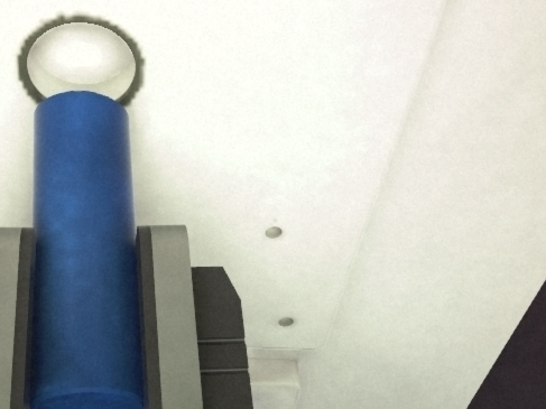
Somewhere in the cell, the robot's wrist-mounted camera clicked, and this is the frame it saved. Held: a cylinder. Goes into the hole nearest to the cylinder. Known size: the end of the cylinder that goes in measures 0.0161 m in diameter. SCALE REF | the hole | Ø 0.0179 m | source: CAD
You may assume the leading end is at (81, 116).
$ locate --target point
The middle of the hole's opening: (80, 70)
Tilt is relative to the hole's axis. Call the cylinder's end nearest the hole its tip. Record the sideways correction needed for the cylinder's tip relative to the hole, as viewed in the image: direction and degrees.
Right, 4°
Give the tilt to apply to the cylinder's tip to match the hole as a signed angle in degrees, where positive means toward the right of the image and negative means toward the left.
+4°
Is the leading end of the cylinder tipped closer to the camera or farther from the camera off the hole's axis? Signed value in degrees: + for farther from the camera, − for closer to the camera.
-14
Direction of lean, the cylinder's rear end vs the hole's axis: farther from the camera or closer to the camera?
Farther
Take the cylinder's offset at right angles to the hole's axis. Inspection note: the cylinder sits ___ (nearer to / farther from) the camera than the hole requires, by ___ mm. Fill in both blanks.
Farther from, 5.9 mm
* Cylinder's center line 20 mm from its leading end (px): (83, 222)
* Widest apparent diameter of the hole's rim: 109 px
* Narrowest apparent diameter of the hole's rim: 88 px
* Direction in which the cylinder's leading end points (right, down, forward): [-0.04, -0.86, 0.52]
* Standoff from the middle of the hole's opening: 4.7 mm
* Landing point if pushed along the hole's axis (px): (83, 98)
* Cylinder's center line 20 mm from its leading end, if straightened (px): (75, 202)
